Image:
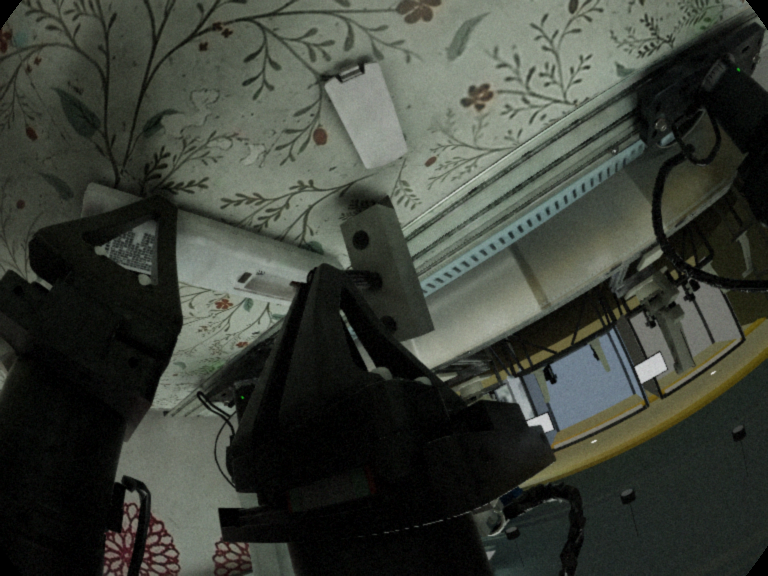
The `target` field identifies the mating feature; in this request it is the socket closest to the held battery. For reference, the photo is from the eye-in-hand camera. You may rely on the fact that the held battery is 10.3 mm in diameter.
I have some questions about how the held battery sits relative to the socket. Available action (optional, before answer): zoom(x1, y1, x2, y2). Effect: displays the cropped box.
zoom(310, 230, 410, 330)
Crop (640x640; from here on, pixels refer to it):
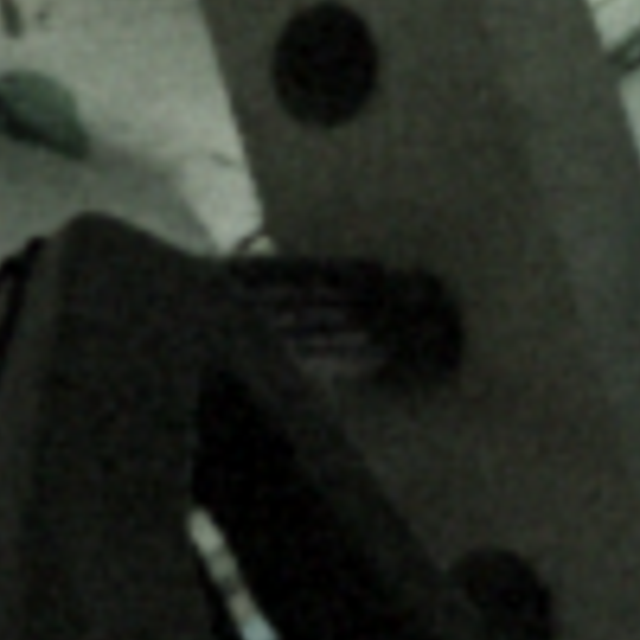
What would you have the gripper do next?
Swing the held battery's back end 3° away from the viewer, pivoting on its leading end. Shift the held battery 1.9 mm toward the bottom of the picture and 3.2 mm toward the viewer. Then guide it straight in.
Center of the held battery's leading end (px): (357, 314)
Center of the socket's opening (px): (406, 334)
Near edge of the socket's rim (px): (463, 331)
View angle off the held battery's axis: 31°
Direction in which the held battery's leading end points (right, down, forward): [0.47, -0.04, 0.88]
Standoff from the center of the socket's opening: 2.7 mm
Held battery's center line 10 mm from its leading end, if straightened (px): (288, 316)
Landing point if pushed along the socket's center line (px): (374, 313)
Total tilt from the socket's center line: 3°
